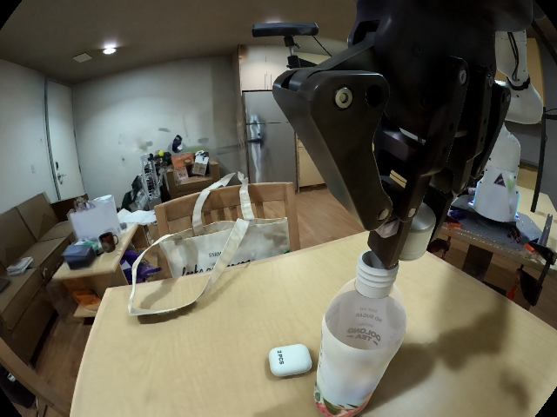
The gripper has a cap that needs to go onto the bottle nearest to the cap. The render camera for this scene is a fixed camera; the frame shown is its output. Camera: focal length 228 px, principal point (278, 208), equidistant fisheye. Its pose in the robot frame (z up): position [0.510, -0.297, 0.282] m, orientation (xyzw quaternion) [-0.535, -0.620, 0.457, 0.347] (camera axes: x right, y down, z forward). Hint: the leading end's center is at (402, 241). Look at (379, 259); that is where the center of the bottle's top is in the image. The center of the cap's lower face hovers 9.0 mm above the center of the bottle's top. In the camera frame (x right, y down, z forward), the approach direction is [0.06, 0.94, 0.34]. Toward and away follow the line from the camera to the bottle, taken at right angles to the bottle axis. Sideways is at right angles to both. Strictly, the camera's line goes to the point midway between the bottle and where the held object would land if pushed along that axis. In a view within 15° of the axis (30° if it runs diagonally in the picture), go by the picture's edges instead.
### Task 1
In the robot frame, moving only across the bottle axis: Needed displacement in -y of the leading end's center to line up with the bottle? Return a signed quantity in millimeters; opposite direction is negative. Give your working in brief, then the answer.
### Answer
Move right ≈ -13.0 mm, along [0.34, 0.94, 0.00]
Move away from the camera ≈ -10.4 mm, along [-0.94, 0.34, 0.00]
y: -13.0 × 0.94 + -10.4 × 0.34 = -15.8 mm
Answer: 15.8
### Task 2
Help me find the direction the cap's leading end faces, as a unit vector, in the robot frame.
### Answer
[-0.30, 0.03, -0.95]
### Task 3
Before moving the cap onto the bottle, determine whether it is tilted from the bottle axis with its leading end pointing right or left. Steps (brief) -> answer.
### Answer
Leading end at (402, 241)
10 mm back along its center line: (406, 230)
If it were straight, that would be at (405, 227)
The difference has a component of 1.2 px right
At about 1.58 px/mm, that's 1.2 / 1.58 = 0.8 mm
Its back end leans asin(0.8 / 10) = 5° that way, so its leading end points left
Answer: left
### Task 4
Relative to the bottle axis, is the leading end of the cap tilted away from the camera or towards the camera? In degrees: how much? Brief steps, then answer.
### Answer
If it were straight, the cap would be seen about 63° from end-on
It's seen about 47° from end-on
Its back end leans 63 - 47 = 16° towards the camera, so its leading end points away from the camera
Answer: away, 16°
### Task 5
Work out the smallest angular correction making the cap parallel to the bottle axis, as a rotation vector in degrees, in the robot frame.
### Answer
[-2, -18, 0]
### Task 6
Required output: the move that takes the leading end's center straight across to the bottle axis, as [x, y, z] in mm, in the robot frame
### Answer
[5.4, -15.8, 0.0]
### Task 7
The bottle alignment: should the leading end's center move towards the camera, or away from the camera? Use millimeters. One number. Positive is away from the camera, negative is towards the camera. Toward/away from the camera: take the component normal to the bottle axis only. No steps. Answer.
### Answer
-10.4
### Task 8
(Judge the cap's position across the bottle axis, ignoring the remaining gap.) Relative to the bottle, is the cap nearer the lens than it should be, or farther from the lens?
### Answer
Farther
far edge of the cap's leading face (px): (405, 225)
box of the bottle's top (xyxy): [359, 248, 398, 270]
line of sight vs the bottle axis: 58°
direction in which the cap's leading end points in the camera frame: [0.14, 0.79, 0.60]
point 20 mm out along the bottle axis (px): (383, 229)
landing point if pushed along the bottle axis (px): (400, 254)
